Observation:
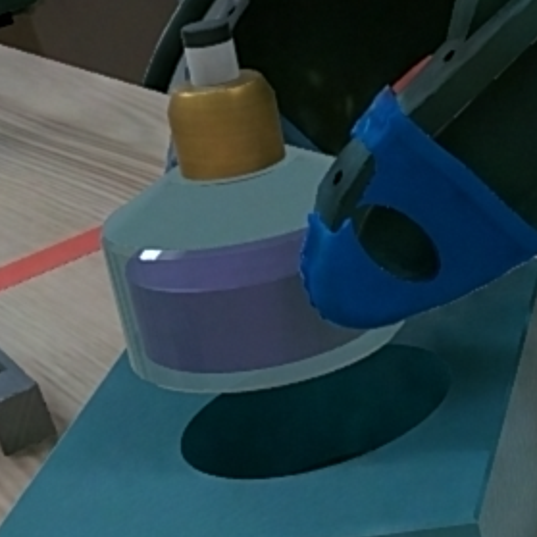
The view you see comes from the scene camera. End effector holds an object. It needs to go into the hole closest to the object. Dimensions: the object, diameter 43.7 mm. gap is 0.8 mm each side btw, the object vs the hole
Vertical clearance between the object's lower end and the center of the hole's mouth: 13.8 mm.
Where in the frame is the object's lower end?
(269, 338)
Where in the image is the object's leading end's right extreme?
(405, 310)
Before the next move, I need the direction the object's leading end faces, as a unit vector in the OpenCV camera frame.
[0.16, 0.86, 0.48]
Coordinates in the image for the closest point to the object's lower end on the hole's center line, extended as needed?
(291, 329)
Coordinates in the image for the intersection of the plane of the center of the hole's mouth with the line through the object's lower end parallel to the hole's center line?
(293, 416)
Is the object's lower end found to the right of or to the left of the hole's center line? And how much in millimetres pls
3.7 mm left
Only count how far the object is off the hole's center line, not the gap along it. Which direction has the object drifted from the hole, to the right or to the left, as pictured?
It has drifted to the left.
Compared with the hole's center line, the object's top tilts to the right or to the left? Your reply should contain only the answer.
right
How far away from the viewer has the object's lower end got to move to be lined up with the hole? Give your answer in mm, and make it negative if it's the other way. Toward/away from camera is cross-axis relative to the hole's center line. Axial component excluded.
0.8
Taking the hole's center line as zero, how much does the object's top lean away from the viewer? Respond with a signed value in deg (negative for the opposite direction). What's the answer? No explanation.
1
